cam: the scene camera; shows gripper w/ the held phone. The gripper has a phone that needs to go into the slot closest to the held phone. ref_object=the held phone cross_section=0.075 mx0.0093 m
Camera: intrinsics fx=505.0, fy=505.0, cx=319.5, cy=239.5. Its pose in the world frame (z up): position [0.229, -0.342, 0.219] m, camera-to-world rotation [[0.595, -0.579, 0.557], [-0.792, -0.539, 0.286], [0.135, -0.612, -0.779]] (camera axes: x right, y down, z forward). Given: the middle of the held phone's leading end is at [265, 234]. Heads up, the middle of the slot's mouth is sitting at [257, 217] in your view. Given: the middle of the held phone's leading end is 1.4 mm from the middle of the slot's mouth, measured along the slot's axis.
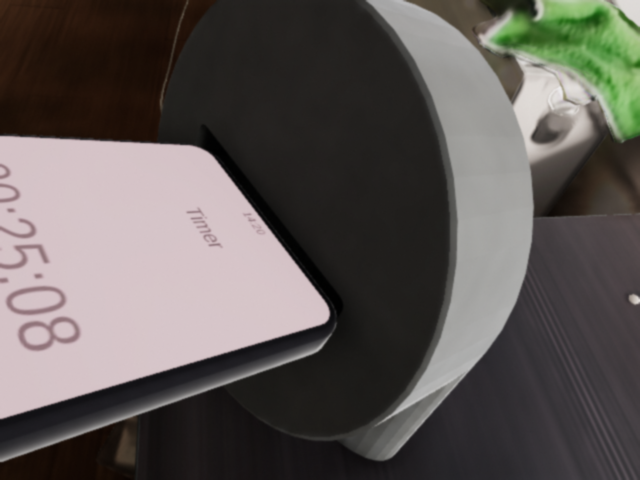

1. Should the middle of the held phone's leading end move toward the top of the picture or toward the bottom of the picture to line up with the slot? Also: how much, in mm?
up, 5.1 mm
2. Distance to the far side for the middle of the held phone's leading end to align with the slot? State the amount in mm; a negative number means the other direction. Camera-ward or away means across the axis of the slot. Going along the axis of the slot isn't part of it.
4.7
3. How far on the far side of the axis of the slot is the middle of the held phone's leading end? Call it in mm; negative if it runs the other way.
-4.7
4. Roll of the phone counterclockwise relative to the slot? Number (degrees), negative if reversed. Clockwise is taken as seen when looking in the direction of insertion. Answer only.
1
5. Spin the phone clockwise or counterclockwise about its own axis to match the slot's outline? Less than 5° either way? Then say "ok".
ok
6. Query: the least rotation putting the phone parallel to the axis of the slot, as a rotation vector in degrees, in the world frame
[-1, -3, 0]
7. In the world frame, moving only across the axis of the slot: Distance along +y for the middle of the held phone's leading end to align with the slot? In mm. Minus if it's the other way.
6.6
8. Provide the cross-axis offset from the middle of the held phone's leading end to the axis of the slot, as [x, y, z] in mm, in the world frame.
[2.2, 6.6, -0.2]
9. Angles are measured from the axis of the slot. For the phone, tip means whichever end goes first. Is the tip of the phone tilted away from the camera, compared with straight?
Yes
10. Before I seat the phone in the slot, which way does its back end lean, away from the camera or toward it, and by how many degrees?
Toward the camera, by 2 degrees.
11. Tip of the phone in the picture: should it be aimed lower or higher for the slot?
higher
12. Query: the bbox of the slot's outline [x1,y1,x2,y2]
[191, 120, 346, 335]
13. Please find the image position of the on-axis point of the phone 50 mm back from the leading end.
[80, 253]
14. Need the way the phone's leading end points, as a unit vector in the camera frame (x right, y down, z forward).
[0.70, -0.09, 0.71]
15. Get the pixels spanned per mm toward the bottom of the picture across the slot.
3.5
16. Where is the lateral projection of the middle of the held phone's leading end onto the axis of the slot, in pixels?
[253, 218]
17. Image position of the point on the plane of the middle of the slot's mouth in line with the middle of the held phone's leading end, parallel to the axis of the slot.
[269, 233]
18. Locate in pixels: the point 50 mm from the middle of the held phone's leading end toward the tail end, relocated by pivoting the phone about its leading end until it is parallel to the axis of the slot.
[79, 262]
